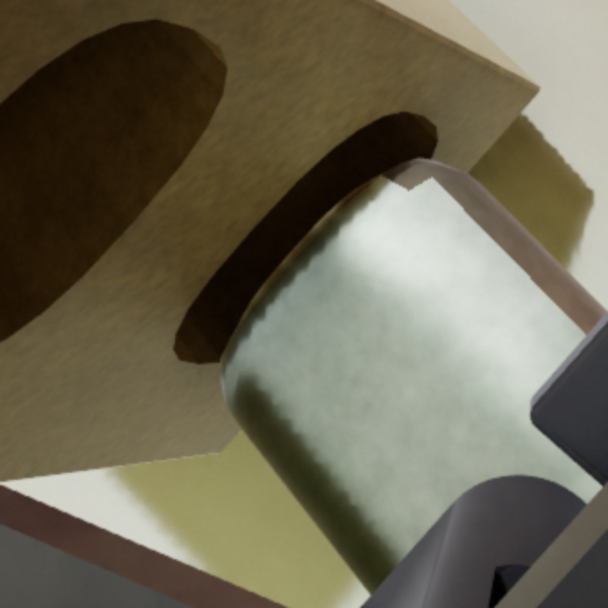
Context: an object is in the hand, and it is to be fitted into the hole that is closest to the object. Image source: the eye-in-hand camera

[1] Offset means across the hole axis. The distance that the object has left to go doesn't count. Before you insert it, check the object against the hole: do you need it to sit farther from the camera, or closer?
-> Closer
